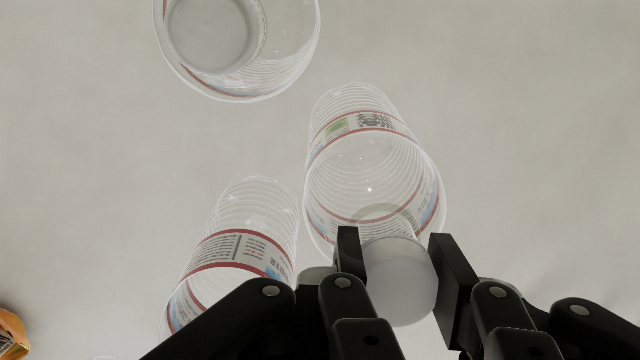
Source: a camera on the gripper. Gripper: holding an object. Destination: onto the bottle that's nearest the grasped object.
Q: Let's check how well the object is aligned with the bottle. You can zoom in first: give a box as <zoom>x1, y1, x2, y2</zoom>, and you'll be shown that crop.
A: <zoom>310, 160, 480, 330</zoom>
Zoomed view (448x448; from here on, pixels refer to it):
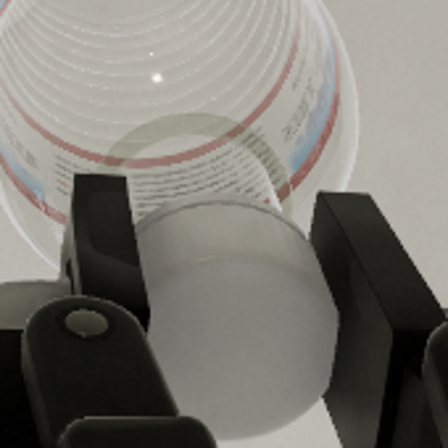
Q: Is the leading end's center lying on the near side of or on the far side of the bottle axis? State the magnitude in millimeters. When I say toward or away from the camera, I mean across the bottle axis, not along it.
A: Far side, 1.8 mm
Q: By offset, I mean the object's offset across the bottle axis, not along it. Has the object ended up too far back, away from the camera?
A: Yes
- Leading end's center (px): (212, 289)
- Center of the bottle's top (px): (190, 210)
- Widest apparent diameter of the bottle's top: 207 px
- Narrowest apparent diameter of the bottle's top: 181 px
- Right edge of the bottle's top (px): (291, 185)
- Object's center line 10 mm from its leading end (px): (223, 331)
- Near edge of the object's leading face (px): (187, 195)
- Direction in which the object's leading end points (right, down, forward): [-0.01, -0.34, 0.94]
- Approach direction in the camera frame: [0.00, -0.36, 0.93]
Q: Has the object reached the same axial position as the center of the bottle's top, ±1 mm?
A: No
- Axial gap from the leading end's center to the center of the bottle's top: 18.7 mm
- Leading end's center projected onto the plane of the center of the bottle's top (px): (193, 220)
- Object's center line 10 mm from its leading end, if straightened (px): (223, 332)
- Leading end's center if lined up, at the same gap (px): (207, 278)
